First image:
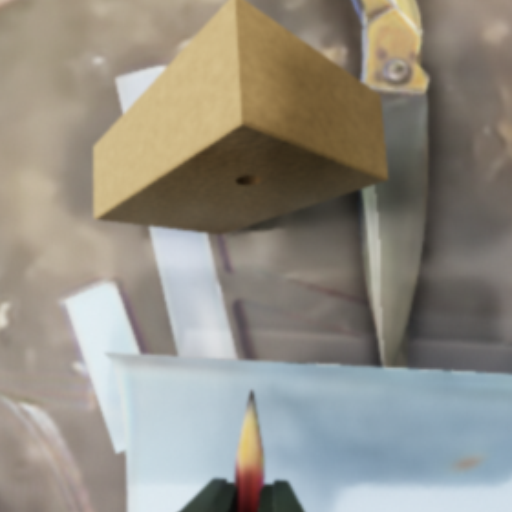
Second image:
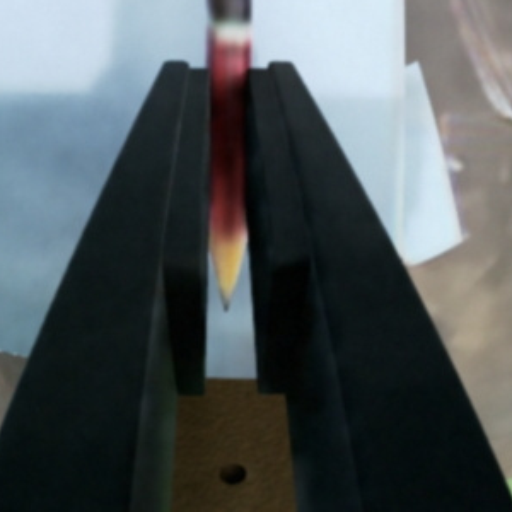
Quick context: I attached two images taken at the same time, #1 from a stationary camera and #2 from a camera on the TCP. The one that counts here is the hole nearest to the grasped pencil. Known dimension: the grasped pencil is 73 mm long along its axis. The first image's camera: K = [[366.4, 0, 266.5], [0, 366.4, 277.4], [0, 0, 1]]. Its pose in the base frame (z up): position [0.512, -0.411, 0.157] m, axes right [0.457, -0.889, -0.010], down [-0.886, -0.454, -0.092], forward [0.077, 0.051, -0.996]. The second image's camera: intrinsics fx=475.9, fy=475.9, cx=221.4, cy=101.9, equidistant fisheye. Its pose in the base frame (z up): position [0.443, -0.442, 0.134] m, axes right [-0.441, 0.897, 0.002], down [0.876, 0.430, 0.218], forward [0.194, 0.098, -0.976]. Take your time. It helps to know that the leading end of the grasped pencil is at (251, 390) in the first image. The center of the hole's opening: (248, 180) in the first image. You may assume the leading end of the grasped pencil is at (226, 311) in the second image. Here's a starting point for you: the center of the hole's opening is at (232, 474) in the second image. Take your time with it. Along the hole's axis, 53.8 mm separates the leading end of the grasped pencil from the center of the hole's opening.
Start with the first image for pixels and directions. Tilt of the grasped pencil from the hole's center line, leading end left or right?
right
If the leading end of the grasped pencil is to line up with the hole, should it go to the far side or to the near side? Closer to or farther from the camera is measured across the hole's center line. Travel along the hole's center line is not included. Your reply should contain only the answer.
near side
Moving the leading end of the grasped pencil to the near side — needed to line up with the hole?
yes
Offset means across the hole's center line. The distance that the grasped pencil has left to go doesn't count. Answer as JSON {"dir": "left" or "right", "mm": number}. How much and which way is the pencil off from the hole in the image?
{"dir": "left", "mm": 2.1}
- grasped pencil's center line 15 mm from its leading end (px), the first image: (250, 451)
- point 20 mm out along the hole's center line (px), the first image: (252, 256)
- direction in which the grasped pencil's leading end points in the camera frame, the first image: [0.02, -1.00, 0.09]
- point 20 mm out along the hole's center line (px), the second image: (227, 429)
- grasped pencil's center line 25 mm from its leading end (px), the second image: (227, 190)
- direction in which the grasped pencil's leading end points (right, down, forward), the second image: [-0.01, 0.98, 0.21]
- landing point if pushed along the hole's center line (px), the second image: (241, 467)
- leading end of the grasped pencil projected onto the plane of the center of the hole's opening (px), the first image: (240, 183)
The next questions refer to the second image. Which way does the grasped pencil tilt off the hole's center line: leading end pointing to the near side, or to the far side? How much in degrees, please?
0 degrees
